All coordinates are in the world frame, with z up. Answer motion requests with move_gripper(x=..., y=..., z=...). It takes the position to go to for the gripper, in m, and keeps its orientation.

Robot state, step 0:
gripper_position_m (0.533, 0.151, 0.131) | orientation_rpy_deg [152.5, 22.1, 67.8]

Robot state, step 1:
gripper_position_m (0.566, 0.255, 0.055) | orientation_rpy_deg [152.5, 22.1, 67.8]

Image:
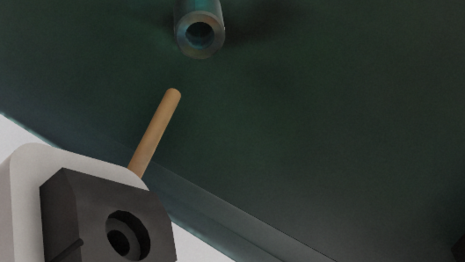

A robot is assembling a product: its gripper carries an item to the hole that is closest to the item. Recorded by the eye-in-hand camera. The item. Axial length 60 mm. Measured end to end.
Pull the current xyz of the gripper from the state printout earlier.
(0.566, 0.255, 0.055)
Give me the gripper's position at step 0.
(0.533, 0.151, 0.131)
